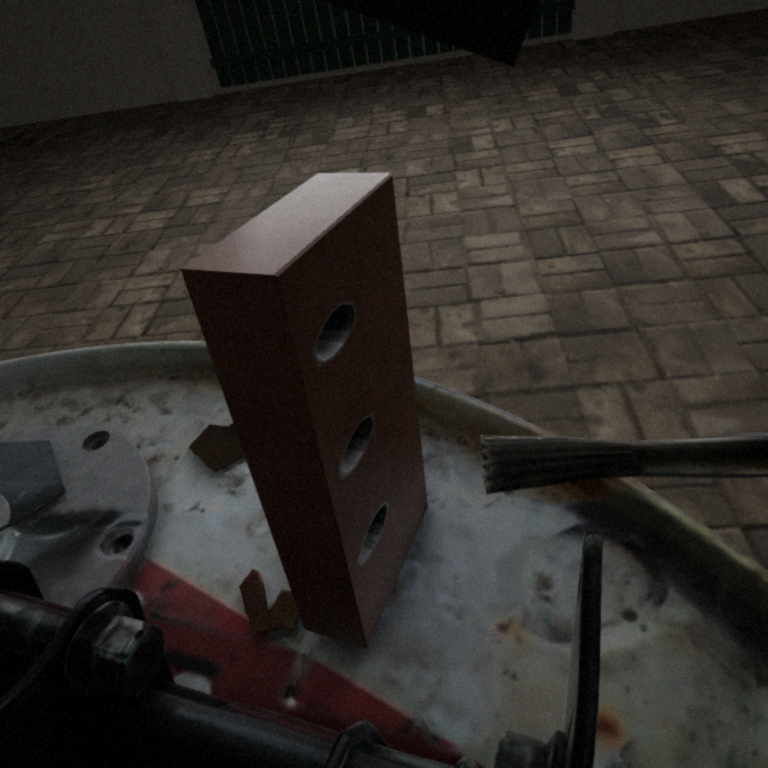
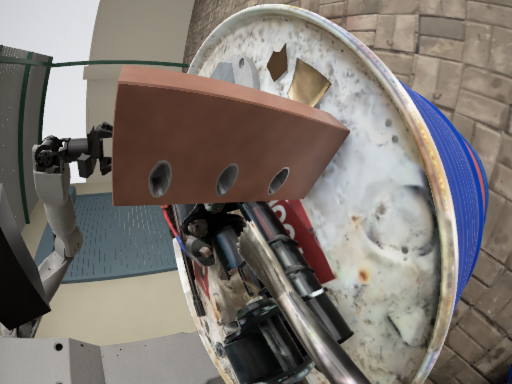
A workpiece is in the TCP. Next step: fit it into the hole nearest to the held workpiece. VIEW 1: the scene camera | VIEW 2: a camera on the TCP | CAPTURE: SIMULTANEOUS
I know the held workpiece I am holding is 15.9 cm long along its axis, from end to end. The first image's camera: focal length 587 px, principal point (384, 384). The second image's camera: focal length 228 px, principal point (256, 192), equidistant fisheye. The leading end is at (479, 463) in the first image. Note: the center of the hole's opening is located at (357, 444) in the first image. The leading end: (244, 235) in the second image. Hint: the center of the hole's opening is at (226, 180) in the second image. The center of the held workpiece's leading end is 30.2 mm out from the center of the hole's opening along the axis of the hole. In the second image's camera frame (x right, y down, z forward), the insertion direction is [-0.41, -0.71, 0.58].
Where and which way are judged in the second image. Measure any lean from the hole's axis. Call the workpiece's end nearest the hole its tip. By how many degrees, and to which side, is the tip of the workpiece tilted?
5.8° to the left
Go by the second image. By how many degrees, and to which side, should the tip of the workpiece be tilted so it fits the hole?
5.8° to the right
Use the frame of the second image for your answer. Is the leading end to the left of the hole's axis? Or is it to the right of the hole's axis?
Left
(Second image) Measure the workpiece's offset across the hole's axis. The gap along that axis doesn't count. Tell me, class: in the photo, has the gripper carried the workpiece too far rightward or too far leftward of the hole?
It has carried it too far leftward.
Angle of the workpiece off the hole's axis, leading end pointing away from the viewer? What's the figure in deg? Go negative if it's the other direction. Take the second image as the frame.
11.6
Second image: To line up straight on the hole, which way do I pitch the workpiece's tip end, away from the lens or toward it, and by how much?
Toward the lens, 11.6°
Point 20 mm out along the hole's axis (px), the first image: (437, 458)
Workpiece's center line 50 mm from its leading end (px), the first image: (734, 462)
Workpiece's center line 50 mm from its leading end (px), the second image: (319, 346)
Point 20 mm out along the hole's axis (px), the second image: (242, 213)
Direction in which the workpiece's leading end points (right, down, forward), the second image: [-0.45, -0.53, 0.71]
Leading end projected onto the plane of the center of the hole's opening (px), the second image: (220, 183)
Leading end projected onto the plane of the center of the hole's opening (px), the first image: (353, 440)
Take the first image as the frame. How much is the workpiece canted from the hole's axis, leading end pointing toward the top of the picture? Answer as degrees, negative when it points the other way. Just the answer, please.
-10.4
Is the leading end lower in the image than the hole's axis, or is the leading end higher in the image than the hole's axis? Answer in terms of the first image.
Higher
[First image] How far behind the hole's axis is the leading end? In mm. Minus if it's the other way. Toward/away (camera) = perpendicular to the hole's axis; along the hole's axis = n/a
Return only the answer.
-3.1
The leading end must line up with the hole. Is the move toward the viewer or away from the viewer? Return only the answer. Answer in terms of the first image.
Away
